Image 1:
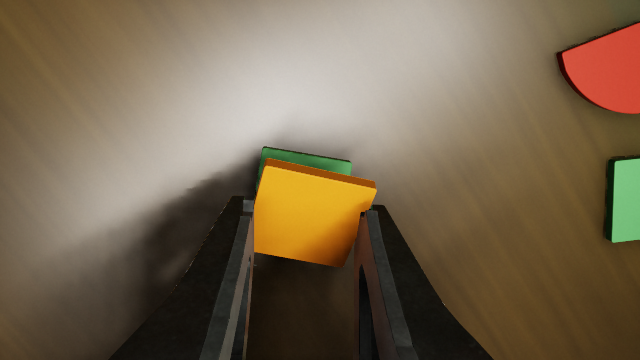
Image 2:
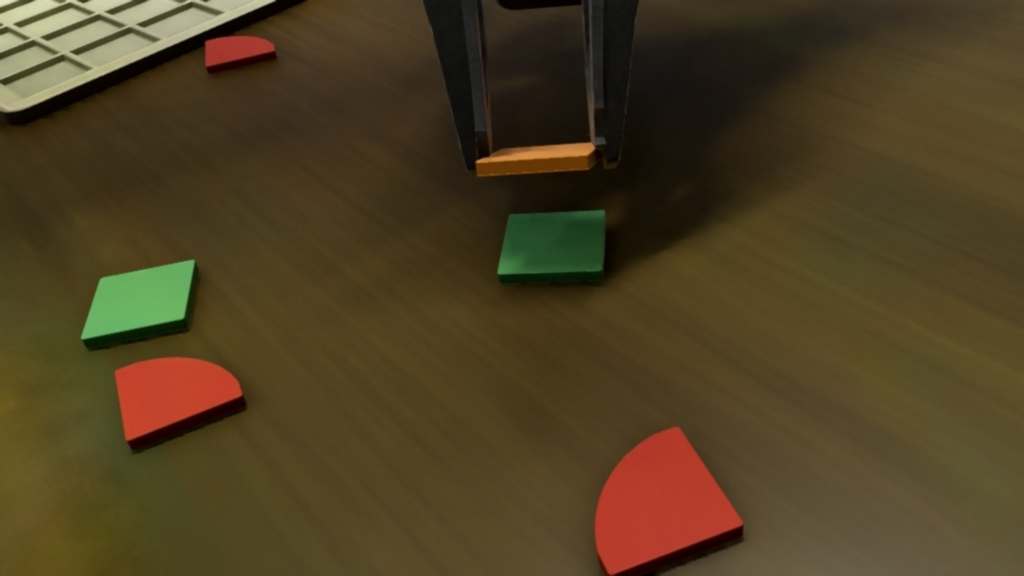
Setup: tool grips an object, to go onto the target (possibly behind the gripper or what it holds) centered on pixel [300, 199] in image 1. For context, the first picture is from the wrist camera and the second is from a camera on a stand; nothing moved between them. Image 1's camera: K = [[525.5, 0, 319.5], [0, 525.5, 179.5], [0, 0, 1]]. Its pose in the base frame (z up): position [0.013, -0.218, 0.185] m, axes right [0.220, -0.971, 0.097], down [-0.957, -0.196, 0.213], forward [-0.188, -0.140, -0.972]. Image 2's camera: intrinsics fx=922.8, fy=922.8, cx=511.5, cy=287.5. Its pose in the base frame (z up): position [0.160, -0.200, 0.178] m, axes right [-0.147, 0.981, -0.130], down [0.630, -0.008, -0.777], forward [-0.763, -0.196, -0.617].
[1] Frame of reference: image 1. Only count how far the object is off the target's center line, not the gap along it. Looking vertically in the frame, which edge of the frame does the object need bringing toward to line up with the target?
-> The bottom edge
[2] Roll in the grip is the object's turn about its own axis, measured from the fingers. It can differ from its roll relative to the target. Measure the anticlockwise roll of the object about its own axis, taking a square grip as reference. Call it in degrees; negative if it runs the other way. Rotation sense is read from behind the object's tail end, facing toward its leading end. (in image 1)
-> -12
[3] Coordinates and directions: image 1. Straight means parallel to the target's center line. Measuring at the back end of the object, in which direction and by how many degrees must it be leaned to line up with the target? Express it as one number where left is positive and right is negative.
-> -3°
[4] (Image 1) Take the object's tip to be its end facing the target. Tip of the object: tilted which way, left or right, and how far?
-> 3° to the right
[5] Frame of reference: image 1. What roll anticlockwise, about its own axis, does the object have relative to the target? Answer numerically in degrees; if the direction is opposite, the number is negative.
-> -4
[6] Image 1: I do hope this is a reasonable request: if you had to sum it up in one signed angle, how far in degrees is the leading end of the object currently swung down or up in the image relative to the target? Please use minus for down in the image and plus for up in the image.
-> +24°
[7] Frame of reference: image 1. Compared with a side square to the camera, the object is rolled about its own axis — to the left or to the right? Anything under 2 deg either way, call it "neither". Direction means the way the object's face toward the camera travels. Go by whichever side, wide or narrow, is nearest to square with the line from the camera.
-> Right
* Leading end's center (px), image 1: (306, 211)
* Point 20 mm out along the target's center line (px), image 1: (305, 220)
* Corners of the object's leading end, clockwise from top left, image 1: (265, 156), (376, 180), (342, 258), (242, 240)
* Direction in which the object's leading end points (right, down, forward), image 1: [-0.03, -0.60, 0.80]
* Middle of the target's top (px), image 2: (552, 240)
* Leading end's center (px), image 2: (543, 165)
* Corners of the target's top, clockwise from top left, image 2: (508, 213), (605, 209), (602, 270), (496, 273)
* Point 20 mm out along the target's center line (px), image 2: (543, 170)
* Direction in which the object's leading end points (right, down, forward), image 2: [0.09, 0.97, 0.24]
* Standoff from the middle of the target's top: 23.1 mm
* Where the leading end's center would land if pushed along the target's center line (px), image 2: (553, 247)
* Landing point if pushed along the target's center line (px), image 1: (300, 188)
